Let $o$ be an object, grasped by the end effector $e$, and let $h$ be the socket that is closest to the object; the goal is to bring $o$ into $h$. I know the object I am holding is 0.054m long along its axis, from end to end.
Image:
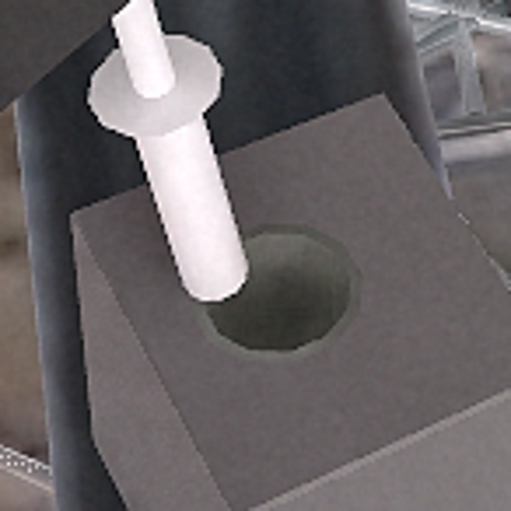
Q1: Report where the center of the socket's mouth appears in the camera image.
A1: [277, 291]
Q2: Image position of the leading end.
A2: [215, 274]
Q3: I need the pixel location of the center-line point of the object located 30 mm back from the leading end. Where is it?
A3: [138, 31]
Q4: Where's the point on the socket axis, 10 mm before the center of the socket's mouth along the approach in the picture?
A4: [277, 216]
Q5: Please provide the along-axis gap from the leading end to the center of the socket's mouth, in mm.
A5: 2 mm
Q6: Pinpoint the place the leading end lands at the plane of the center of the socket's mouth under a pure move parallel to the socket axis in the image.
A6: [215, 285]
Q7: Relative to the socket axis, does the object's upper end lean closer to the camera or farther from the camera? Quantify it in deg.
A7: 0°
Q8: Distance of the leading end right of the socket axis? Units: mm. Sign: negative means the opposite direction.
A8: -5
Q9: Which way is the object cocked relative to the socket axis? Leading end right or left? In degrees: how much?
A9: Right, 9°
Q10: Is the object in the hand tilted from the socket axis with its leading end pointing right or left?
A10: Right
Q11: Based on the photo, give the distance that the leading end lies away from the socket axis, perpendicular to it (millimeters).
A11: 5 mm
